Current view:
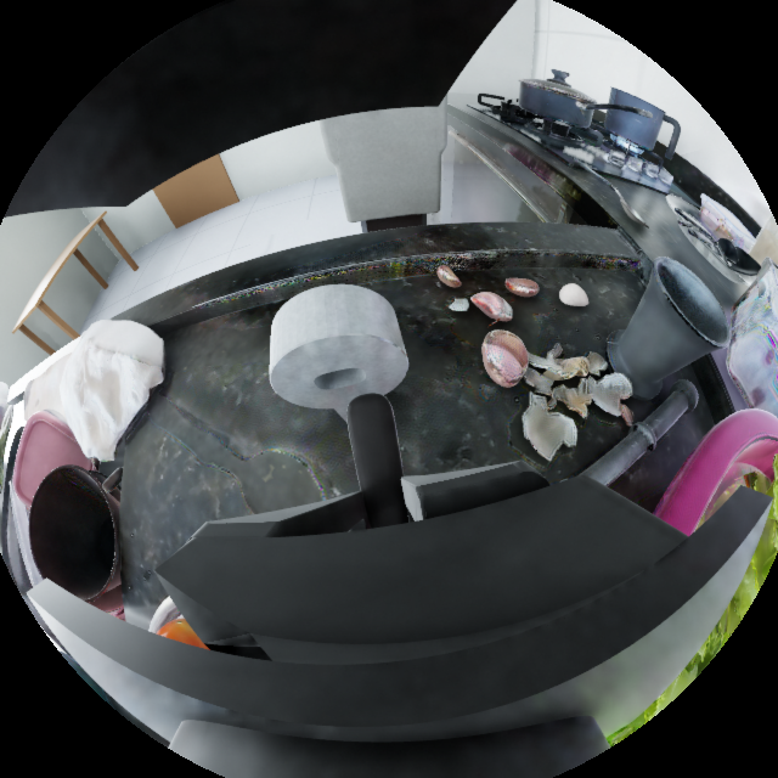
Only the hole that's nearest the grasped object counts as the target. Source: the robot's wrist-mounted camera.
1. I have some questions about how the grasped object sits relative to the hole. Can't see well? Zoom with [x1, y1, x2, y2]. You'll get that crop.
[270, 340, 500, 570]
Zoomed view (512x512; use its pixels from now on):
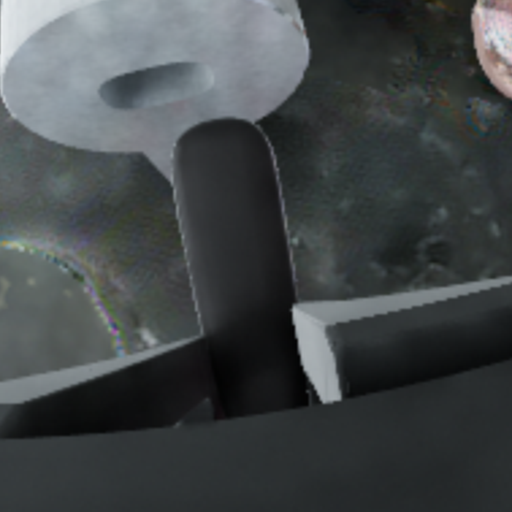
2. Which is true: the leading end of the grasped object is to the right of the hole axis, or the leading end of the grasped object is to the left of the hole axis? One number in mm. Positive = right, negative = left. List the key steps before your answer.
Leading end at [215, 121], hole at [156, 86]
Gap along the axis ≈ 8.0 mm
Pushed straight in, it lands at [208, 84]
Its miss has a component of 52.2 px right
Scale that way ≈ 5.31 px/mm
Offset = 52.2 / 5.31 = 9.8 mm
=> 9.8
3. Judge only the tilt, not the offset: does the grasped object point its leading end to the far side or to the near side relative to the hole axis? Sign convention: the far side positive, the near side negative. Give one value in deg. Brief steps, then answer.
If it were straight, the grasped object would be seen about 64° from end-on
It's seen about 76° from end-on
Its rear end leans 76 - 64 = 12° to the far side, so its leading end points to the near side
=> -12
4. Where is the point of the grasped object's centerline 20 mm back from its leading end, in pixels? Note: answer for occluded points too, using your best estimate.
[234, 228]
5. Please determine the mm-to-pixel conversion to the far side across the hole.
2.7
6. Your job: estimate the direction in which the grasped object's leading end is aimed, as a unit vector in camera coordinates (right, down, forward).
[-0.18, -0.95, 0.24]
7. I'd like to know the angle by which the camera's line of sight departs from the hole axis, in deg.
60 degrees
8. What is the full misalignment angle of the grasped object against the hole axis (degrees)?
13 degrees
